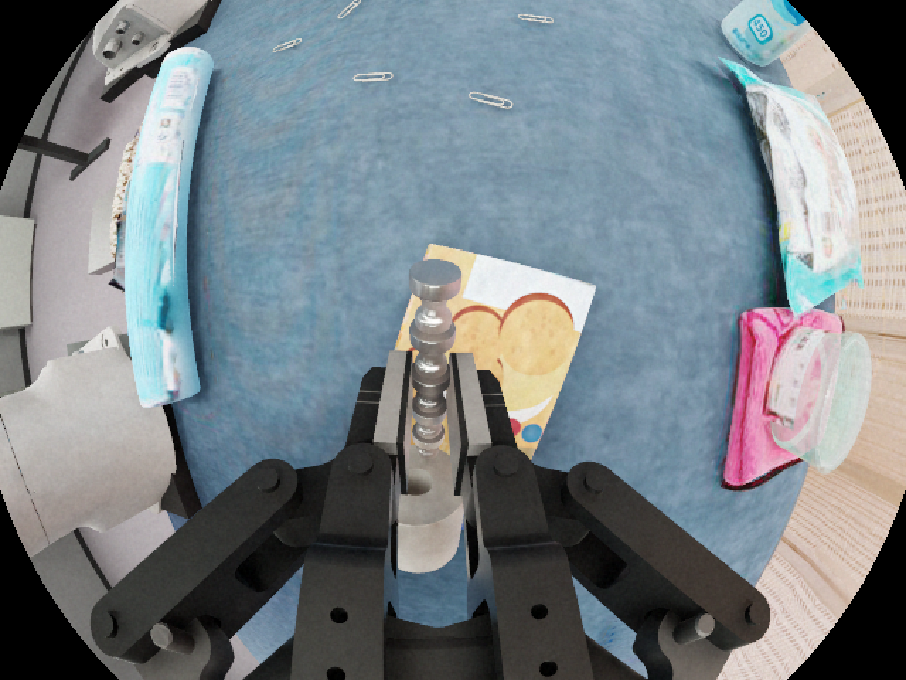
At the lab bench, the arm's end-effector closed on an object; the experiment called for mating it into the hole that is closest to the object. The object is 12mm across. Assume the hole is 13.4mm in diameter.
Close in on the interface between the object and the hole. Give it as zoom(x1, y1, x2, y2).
zoom(290, 330, 490, 530)
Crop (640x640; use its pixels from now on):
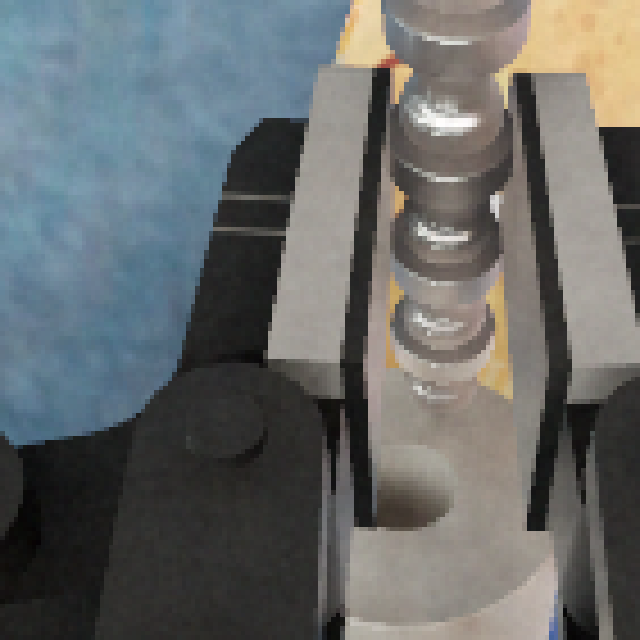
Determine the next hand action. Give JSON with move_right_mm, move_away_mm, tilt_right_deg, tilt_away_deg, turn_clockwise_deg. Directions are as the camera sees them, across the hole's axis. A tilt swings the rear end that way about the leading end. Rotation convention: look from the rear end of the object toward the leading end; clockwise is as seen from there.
{"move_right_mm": -4.8, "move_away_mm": -12.5, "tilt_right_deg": 0, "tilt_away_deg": 14, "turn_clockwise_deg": 0}
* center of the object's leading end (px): [441, 387]
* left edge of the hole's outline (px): [346, 484]
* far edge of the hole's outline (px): [402, 442]
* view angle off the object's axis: 28.2 degrees
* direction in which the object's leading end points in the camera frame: [-0.08, 0.74, 0.67]
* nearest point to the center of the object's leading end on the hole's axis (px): [401, 464]
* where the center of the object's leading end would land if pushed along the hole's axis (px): [440, 409]
